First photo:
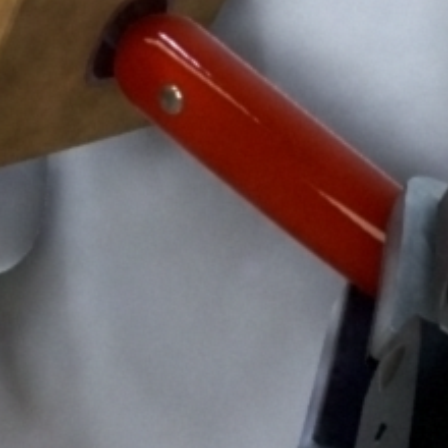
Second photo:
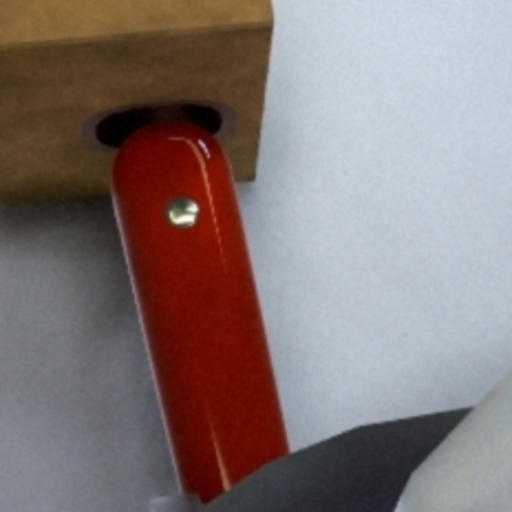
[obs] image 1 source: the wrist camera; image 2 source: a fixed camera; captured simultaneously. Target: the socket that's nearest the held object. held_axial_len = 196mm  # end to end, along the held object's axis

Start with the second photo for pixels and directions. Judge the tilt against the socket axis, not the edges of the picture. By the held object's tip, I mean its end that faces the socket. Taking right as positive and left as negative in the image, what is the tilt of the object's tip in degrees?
-5.6°
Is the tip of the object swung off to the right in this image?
No.
